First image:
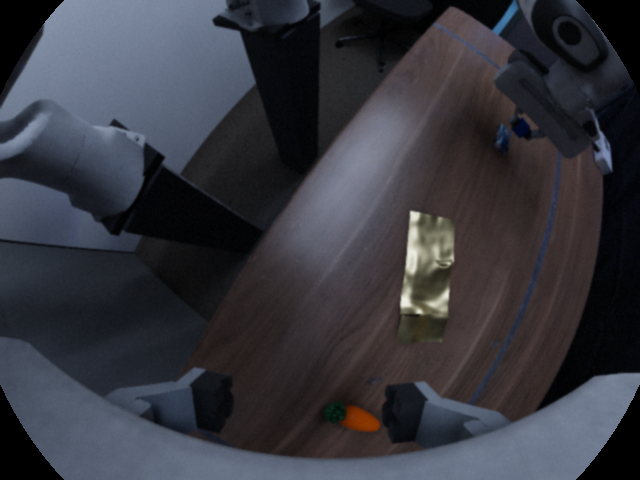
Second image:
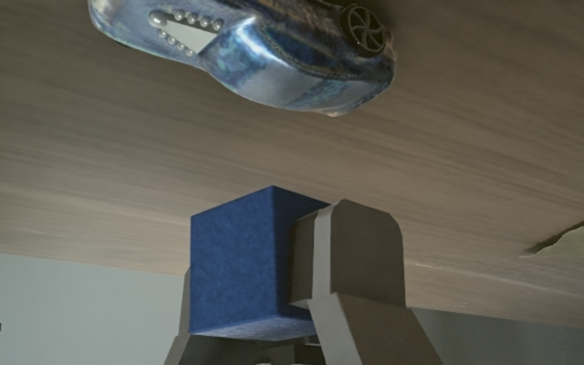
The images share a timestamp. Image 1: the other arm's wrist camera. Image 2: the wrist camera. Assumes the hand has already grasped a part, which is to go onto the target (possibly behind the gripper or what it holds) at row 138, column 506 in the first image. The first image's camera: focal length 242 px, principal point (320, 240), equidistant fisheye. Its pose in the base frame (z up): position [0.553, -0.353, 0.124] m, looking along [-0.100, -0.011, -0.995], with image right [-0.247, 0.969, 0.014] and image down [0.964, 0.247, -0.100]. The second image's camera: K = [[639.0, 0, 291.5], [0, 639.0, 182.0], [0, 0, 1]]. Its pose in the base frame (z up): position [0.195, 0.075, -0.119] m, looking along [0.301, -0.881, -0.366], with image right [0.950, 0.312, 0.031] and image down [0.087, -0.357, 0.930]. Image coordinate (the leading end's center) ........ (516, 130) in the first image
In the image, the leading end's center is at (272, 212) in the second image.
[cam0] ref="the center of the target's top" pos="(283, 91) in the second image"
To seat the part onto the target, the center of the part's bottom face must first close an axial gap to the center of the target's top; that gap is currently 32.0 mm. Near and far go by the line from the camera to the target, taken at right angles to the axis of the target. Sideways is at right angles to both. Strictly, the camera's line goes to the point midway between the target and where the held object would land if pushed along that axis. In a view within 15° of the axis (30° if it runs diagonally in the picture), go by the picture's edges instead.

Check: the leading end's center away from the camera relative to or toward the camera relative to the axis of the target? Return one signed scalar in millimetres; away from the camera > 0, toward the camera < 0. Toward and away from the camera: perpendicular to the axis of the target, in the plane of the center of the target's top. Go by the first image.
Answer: 5.5

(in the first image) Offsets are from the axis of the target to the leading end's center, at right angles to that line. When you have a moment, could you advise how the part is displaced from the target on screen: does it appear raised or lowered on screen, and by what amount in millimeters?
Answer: Raised, 0.6 mm

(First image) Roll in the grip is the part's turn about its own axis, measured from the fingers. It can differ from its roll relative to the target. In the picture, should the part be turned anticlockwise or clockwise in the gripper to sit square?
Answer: anticlockwise

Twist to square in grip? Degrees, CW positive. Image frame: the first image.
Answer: -9.5°

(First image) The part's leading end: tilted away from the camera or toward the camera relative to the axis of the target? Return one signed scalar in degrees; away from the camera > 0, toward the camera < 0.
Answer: 1.1
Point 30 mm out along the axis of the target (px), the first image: (515, 132)
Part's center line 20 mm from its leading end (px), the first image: (523, 126)
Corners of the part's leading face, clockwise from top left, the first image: (514, 122), (522, 132), (519, 138), (510, 128)
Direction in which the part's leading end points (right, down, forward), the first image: [0.00, 0.08, 1.00]
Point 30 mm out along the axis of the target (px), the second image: (286, 210)
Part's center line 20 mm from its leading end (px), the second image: (275, 306)
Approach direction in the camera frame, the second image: [-0.03, -0.93, 0.37]
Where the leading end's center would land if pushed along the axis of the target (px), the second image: (269, 82)
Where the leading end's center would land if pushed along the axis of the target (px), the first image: (507, 137)
